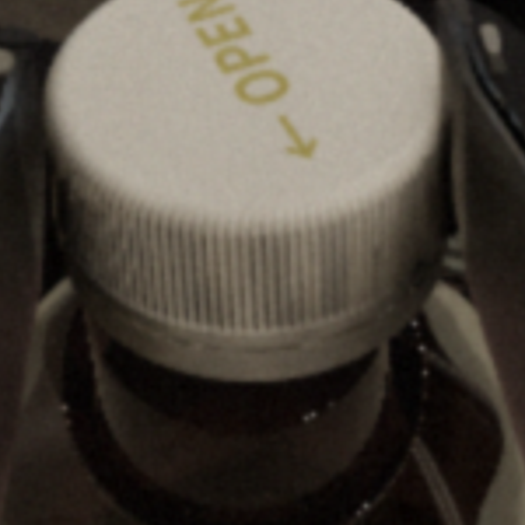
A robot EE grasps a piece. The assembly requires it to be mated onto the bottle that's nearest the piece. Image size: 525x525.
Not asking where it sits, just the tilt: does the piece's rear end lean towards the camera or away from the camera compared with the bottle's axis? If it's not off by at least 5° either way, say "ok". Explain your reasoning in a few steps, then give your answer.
If it were straight, the piece would be seen about 31° from end-on
It's seen about 45° from end-on
Its rear end leans 45 - 31 = 14° away from the camera, so its leading end points towards the camera
Answer: away
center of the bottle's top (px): (236, 281)
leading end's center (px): (253, 224)
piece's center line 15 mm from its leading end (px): (245, 73)
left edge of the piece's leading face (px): (62, 233)
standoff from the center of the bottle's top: 5.5 mm
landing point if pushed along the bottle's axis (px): (255, 260)
